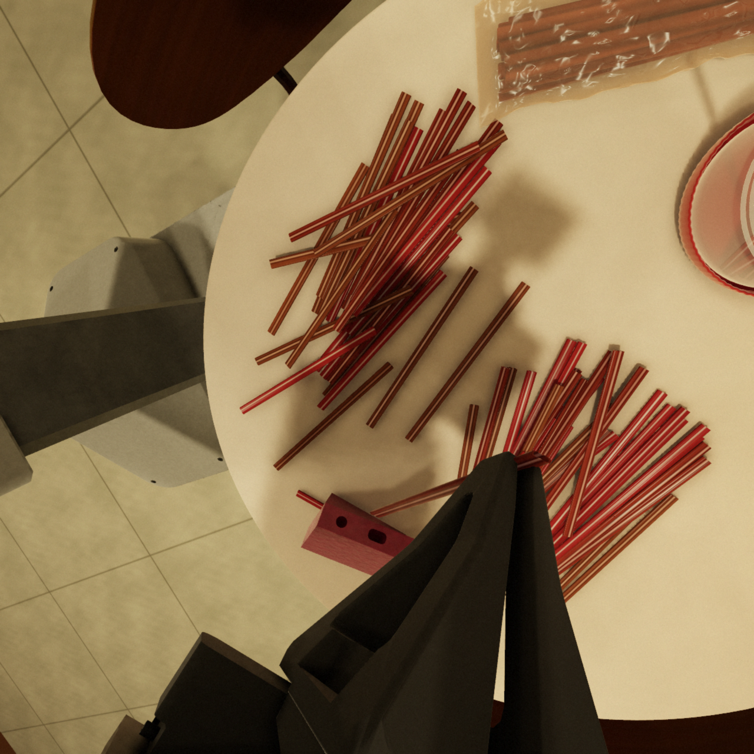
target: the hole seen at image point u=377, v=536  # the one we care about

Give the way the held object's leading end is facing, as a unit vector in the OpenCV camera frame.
[-0.34, 0.40, 0.85]
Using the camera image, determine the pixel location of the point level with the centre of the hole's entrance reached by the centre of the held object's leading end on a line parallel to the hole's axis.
(363, 525)
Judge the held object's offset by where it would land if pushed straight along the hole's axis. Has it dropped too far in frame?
No
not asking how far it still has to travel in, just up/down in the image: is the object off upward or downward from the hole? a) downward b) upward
b
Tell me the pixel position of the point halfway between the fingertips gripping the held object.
(509, 462)
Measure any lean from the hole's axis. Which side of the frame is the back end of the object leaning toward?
Right
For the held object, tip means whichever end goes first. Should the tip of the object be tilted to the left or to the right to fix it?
The tip should be tilted to the right.
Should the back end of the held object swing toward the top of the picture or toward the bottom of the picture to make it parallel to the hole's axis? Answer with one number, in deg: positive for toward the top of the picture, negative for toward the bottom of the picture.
8
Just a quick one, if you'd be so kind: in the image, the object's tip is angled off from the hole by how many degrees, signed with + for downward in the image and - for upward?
-8°
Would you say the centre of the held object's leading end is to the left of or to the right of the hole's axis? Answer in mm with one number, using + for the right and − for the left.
-8.2
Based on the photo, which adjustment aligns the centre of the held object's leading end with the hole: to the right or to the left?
right
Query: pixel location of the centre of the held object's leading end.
(375, 514)
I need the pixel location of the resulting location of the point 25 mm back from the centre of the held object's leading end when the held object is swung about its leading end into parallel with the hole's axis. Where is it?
(390, 500)
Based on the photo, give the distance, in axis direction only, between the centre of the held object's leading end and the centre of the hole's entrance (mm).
22.7
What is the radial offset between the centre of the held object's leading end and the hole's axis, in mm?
9.8
